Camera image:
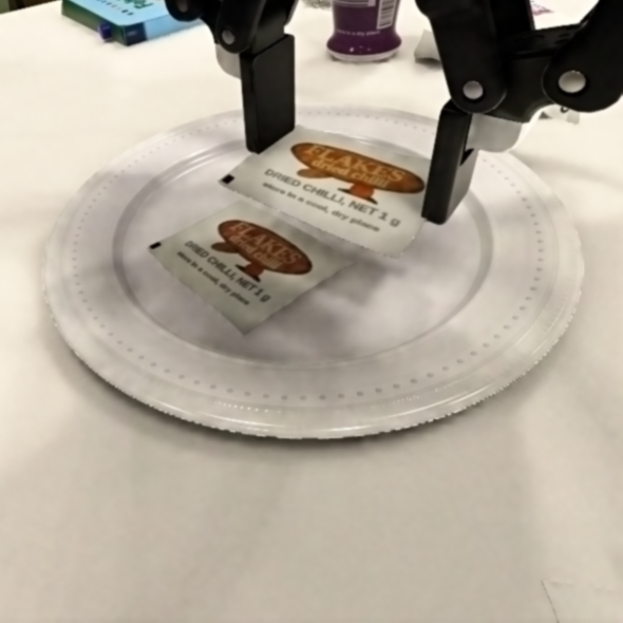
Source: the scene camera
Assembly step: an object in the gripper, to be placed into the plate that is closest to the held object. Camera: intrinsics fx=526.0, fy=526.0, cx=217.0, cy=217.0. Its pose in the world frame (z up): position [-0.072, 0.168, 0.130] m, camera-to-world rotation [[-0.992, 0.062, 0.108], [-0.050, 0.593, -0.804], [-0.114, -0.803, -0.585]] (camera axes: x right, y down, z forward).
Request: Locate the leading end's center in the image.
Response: (338, 181)
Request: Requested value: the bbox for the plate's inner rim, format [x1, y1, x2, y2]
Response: [61, 106, 556, 408]
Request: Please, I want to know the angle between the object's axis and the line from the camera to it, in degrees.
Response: 53°
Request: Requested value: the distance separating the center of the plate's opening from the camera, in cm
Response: 20.4 cm
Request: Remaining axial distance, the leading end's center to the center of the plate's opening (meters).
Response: 0.0221 m
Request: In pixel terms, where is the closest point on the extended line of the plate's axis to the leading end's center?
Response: (289, 155)
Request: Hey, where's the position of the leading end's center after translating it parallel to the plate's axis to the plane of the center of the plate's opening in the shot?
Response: (337, 234)
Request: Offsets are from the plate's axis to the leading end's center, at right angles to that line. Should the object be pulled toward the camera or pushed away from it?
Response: pushed
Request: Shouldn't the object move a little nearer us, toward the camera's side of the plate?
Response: No
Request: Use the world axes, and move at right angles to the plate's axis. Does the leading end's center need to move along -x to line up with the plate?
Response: no
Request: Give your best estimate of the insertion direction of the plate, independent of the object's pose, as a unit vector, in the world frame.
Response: [0.00, 0.00, -1.00]
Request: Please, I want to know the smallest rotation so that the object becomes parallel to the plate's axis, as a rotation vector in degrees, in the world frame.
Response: [4, 1, 0]
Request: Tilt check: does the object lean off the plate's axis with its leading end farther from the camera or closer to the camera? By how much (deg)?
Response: farther, 4°
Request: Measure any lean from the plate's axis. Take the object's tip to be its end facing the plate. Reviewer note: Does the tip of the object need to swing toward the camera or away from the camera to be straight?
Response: The tip needs to swing 4° toward the camera.
